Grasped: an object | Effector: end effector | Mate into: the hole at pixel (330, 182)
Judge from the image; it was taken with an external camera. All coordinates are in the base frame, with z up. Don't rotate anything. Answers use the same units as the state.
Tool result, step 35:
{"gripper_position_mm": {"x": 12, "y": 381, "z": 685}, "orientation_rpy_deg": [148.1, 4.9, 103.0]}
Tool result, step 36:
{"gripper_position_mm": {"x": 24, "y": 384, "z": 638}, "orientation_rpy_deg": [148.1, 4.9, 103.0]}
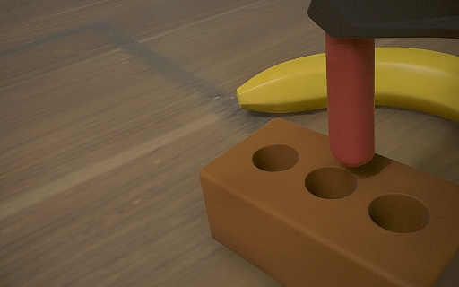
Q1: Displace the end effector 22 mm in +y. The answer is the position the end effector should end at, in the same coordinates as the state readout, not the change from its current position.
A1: {"x": 24, "y": 406, "z": 638}
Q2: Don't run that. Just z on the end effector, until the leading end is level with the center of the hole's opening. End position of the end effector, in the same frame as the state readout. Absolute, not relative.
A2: {"x": 24, "y": 384, "z": 632}
